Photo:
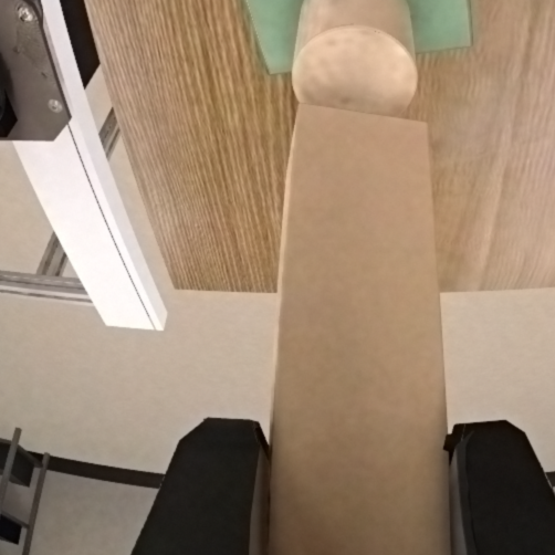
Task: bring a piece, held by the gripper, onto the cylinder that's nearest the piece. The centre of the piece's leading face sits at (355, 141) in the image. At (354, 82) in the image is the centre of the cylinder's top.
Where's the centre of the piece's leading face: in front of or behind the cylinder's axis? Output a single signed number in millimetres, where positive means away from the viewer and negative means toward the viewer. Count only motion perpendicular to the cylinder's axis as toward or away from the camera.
+6.6
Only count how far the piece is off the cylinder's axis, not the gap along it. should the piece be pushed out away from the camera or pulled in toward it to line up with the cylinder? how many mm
pulled in toward the camera, 6.6 mm
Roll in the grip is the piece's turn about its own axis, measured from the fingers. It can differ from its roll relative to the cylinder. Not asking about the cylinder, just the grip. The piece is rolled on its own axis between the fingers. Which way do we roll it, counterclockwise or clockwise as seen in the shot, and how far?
Counterclockwise, 13°
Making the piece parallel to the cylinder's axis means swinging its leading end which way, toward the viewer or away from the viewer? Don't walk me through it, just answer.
Away
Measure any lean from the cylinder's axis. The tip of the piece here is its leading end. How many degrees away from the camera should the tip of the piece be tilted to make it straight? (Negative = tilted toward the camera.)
6°
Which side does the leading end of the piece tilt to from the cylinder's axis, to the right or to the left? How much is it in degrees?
0 degrees
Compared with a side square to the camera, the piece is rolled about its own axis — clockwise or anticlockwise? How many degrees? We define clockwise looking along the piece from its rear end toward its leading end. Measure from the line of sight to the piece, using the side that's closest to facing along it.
Clockwise, 12 degrees
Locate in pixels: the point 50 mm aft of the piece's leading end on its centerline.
(357, 358)
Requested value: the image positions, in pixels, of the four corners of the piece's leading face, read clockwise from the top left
(298, 101), (428, 120), (405, 176), (287, 161)
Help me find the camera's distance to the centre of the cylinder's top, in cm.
13.4 cm
